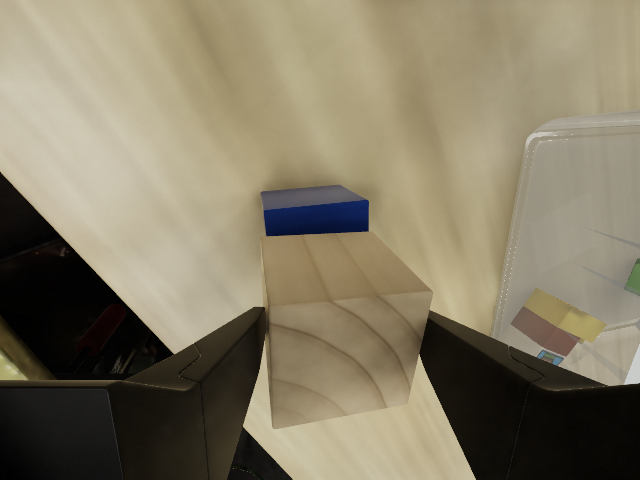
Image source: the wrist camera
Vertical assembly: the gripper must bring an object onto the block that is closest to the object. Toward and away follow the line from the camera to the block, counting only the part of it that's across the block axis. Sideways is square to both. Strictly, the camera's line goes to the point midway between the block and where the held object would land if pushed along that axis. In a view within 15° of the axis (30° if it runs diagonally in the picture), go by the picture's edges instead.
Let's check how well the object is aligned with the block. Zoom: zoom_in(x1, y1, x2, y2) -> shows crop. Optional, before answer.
zoom_in(110, 80, 420, 390)
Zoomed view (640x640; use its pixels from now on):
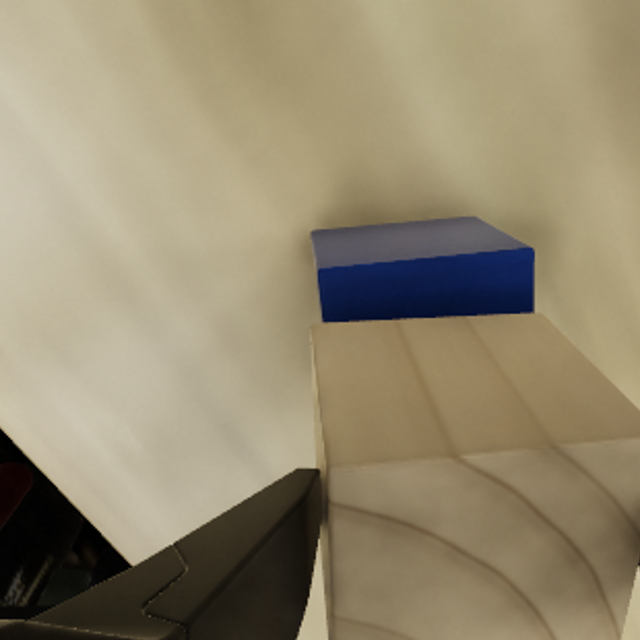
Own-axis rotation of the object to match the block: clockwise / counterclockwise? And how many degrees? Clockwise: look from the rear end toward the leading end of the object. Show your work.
Across its leading end, its midline runs from [314, 428] to [531, 409]
Matched to the block, that would run from [314, 435] to [531, 402]
So it's rolled about 4° clockwise
Answer: counterclockwise, 4 degrees
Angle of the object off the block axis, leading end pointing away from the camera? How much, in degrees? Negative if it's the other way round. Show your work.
If it were straight, the object would be seen about 30° from end-on
It's seen about 35° from end-on
Its rear end leans 35 - 30 = 5° away from the camera, so its leading end points toward the camera
Answer: -5
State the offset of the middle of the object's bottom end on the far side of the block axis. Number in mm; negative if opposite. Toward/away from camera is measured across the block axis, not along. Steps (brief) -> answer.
Leading end at [427, 418], block at [435, 361]
Gap along the axis ≈ 10.5 mm
Pushed straight on, it lands at [418, 399]
Its miss has a component of 25.3 px away from the camera
Scale that way ≈ 3.66 px/mm
Offset = 25.3 / 3.66 = 6.9 mm
Answer: 6.9
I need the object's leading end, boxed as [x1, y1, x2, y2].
[309, 310, 543, 519]
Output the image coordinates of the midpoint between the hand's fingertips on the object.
[464, 498]
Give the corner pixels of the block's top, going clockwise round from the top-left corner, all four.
[315, 268], [536, 246], [535, 439], [339, 471]
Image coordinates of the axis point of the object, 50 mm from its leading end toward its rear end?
[493, 584]
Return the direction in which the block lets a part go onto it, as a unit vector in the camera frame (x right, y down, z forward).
[-0.21, -0.32, 0.92]
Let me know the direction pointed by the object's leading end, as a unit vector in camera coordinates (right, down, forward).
[-0.22, -0.40, 0.89]
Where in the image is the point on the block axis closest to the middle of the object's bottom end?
[445, 379]
